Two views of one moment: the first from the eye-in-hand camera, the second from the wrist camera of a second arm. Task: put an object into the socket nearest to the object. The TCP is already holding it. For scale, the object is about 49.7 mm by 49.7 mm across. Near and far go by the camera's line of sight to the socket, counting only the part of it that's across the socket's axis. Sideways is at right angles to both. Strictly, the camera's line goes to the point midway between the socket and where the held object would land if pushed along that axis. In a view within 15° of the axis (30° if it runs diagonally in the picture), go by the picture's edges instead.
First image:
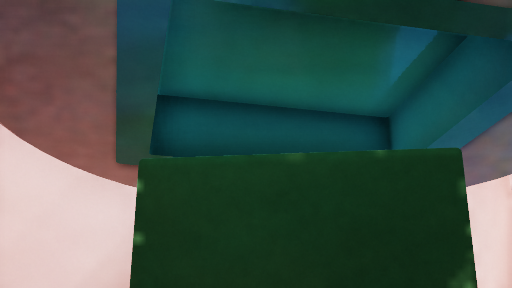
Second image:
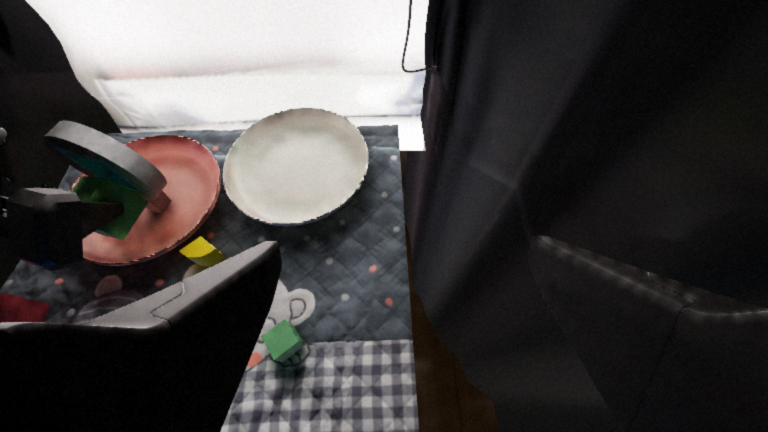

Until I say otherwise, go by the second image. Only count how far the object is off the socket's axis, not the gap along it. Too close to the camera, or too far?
Too far.
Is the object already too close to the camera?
No
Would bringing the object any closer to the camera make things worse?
No
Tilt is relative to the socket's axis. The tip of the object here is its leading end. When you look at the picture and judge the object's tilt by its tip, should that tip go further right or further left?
The tip should go further right.
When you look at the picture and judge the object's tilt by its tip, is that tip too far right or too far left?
The tip is too far left.
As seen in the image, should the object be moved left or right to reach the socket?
Left
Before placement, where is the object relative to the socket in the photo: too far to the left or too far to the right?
It's too far to the right.
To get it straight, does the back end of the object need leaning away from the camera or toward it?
Toward the camera
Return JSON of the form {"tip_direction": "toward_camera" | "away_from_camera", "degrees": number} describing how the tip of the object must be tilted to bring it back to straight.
{"tip_direction": "away_from_camera", "degrees": 2}
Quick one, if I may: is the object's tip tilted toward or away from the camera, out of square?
Toward
